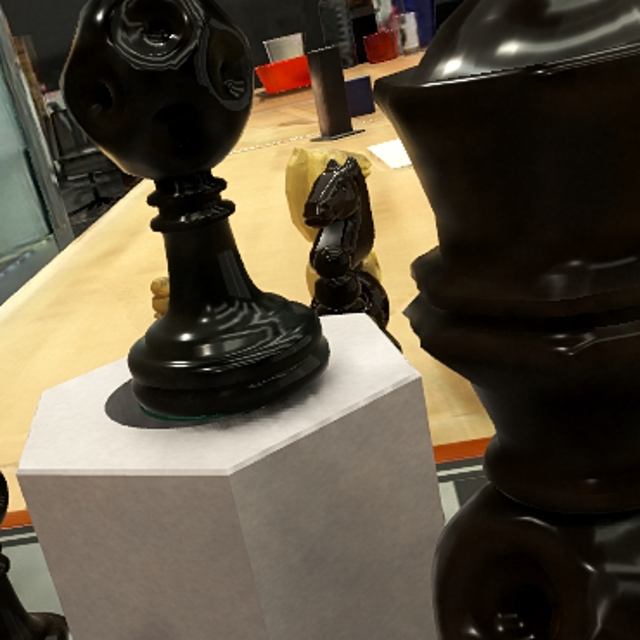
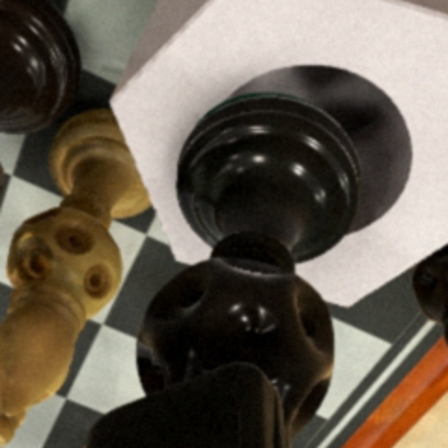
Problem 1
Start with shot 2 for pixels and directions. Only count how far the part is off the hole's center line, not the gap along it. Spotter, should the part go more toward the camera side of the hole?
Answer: Yes

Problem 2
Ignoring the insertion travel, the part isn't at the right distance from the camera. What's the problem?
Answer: It's too far from the camera.

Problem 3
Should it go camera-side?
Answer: Yes.

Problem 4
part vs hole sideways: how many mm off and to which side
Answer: 6 mm, left

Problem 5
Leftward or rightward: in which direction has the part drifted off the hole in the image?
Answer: Leftward

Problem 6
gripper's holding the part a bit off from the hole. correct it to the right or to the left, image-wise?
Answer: to the right
